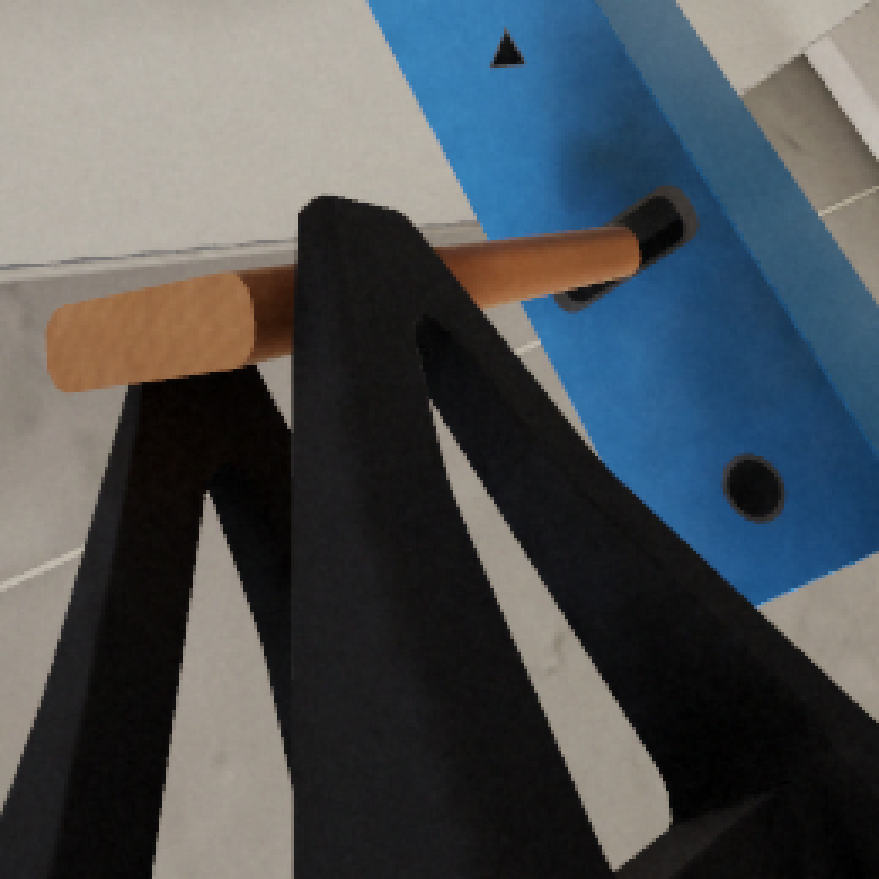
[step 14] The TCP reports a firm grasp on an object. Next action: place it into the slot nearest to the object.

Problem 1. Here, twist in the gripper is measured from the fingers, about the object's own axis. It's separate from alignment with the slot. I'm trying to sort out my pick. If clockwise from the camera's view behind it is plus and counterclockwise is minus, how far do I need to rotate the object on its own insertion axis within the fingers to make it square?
-19°
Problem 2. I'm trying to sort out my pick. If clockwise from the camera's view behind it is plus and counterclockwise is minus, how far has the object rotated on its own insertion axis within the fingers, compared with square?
19°
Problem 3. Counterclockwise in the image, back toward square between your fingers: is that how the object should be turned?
Yes
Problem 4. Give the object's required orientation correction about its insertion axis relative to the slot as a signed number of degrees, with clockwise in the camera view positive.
-20°
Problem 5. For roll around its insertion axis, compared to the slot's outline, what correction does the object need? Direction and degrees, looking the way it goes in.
Counterclockwise 20°
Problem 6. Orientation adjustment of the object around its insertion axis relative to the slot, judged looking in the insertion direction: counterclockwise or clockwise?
counterclockwise
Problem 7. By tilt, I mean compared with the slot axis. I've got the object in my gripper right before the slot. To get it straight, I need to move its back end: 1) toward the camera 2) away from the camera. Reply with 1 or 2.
2
